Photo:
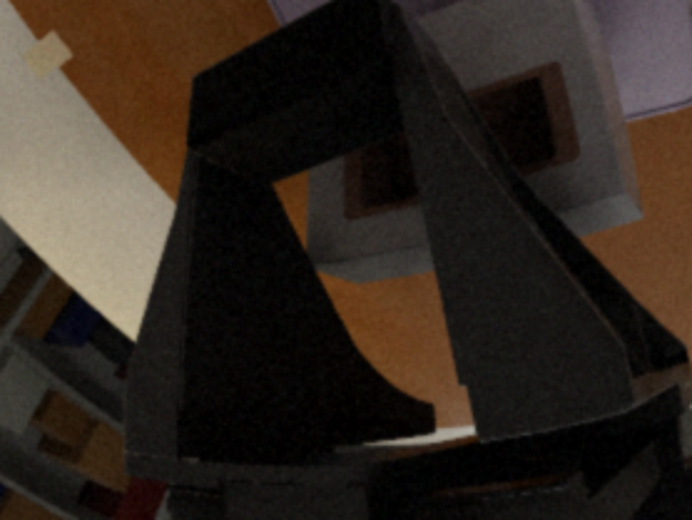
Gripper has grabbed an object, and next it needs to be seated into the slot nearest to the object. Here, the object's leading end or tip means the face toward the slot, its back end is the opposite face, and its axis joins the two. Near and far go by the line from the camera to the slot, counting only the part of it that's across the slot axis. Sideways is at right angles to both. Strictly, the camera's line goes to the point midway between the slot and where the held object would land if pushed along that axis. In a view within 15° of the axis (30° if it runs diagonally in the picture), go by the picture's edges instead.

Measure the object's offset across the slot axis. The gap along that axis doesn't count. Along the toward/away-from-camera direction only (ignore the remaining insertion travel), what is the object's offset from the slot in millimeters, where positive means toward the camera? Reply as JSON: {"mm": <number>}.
{"mm": -9.5}

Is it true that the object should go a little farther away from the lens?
No

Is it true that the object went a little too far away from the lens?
Yes

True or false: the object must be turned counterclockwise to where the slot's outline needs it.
False

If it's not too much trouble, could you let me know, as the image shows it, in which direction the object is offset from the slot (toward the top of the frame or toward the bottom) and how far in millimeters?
Toward the bottom of the frame, 9.3 mm

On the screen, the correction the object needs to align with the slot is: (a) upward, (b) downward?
(a) upward

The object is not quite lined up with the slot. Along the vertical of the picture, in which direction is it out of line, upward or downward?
Downward
